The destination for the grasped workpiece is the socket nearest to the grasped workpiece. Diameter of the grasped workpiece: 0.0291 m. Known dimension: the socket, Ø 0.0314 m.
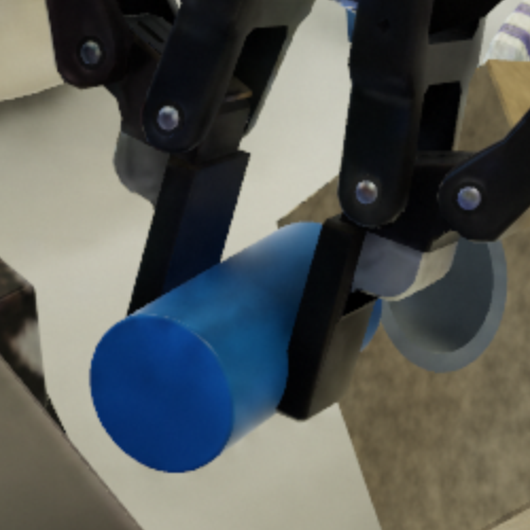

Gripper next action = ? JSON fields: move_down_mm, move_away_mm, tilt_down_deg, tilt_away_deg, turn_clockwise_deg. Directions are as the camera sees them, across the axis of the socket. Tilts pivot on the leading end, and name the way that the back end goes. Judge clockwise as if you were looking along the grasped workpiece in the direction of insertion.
{"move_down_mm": -1.9, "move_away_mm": -0.7, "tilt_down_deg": -16, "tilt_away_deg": 19, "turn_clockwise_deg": 0}
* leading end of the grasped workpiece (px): (316, 292)
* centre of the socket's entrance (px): (437, 277)
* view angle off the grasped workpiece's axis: 32 degrees
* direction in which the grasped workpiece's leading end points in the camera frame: [0.42, -0.24, 0.88]
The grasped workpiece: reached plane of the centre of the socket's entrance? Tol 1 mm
no
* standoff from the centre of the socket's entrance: 33 mm
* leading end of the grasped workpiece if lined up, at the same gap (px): (319, 282)
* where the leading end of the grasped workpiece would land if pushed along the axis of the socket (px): (435, 286)
